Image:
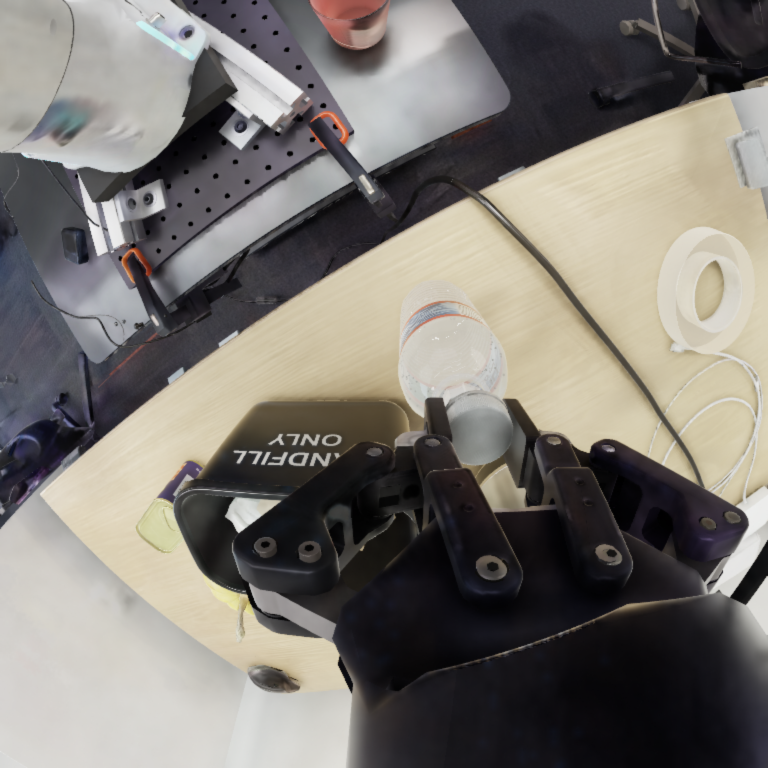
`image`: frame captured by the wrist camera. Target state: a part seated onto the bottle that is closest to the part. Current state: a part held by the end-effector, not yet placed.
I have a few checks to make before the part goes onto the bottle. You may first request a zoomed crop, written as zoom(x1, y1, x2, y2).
zoom(400, 330, 550, 480)
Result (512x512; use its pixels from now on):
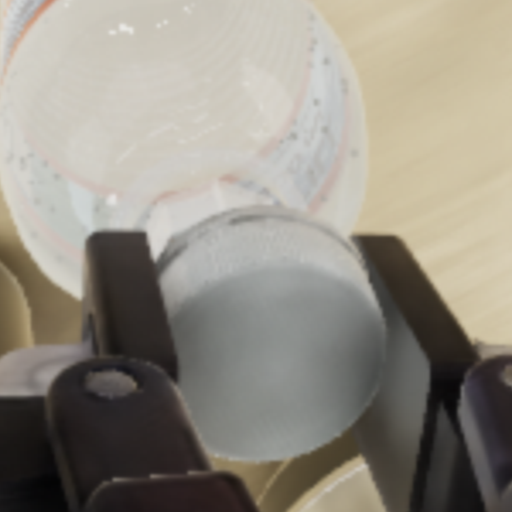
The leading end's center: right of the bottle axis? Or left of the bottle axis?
right
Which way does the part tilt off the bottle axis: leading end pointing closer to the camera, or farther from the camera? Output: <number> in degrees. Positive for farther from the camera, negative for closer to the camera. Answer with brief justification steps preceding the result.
Leading end at (254, 312)
10 mm back along its center line: (268, 357)
If it were straight, that would be at (268, 357)
The difference has a component of 0.3 px closer to the camera
At about 7.36 px/mm, that's 0.3 / 7.36 = 0.0 mm
Its tail end leans asin(0.0 / 10) = 0° that way
Final answer: 0
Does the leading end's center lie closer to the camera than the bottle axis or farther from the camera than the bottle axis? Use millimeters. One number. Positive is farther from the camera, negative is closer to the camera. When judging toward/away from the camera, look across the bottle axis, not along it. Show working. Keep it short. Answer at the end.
Leading end at (254, 312), bottle at (220, 279)
Gap along the axis ≈ 28.1 mm
Pushed straight on, it lands at (222, 209)
Its miss has a component of 66.8 px closer to the camera
Scale that way ≈ 6.32 px/mm
Offset = 66.8 / 6.32 = 10.6 mm
Final answer: -10.6
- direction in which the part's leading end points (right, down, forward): [0.04, -0.42, 0.91]
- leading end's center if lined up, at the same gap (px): (250, 390)
